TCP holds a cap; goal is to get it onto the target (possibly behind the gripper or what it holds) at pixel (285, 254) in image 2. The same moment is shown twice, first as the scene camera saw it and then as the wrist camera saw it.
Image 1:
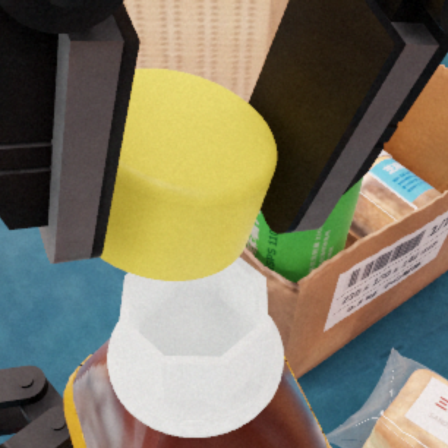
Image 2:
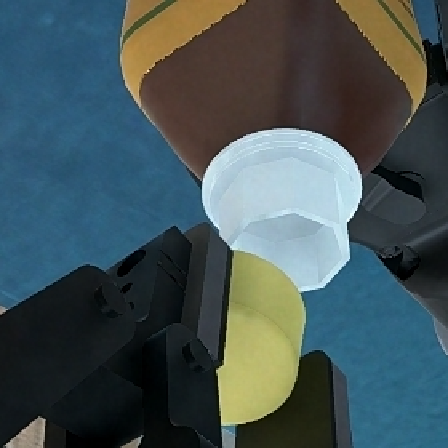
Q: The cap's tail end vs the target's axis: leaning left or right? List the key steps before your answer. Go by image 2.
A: Leading end at [227, 312]
10 mm back along its center line: [220, 344]
If it were straight, that would be at [228, 351]
The difference has a component of 6.9 px left
At about 5.2 px/mm, that's 6.9 / 5.2 = 1.3 mm
Its tail end leans asin(1.3 / 10) = 7° that way, so its leading end points right
=> left
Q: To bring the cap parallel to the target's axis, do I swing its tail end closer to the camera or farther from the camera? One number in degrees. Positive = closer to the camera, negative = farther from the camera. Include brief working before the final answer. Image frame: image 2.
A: Leading end at [227, 312]
10 mm back along its center line: [220, 344]
If it were straight, that would be at [228, 351]
The difference has a component of 6.7 px closer to the camera
At about 3.19 px/mm, that's 6.7 / 3.19 = 2.1 mm
Its tail end leans asin(2.1 / 10) = 12° that way, so its leading end points farther from the camera
=> -12
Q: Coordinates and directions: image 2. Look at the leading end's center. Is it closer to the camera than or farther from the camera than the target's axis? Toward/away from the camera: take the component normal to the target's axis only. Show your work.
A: Image 2: leading end at [227, 312], target at [285, 254]
Image 1: leading end at [160, 211], target at [194, 300]
Let g be the gap along the axis, d the offset away from image 2's camera, and s the offset to the right in image 2
s ≈ -11.7 mm
In image 2 it looks 10.7 mm out along the axis: 0.74 g + 0.68 d + 0.03 s = 10.7
In image 1 it looks -5.3 mm across the axis (right is positive): -0.96 d - 0.3 s = -5.3
Solving: g = 6.5 mm, d = 9.2 mm
=> farther
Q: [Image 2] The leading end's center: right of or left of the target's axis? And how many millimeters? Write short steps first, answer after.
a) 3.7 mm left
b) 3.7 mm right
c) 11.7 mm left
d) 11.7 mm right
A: Leading end at [227, 312], target at [285, 254]
Gap along the axis ≈ 6.4 mm
Pushed straight on, it lands at [227, 287]
Its miss has a component of 58.9 px left
Scale that way ≈ 5.03 px/mm
Offset = 58.9 / 5.03 = 11.7 mm
=> c
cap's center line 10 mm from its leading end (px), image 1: [171, 164]
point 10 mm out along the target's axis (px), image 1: [193, 261]
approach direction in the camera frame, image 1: [-0.01, 0.56, 0.83]
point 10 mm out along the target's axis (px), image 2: [287, 293]
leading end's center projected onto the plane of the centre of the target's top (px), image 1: [162, 236]
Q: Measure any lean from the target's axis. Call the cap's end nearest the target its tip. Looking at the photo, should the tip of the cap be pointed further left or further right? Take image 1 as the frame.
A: It should be pointed further right.
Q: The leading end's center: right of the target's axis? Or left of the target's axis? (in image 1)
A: left
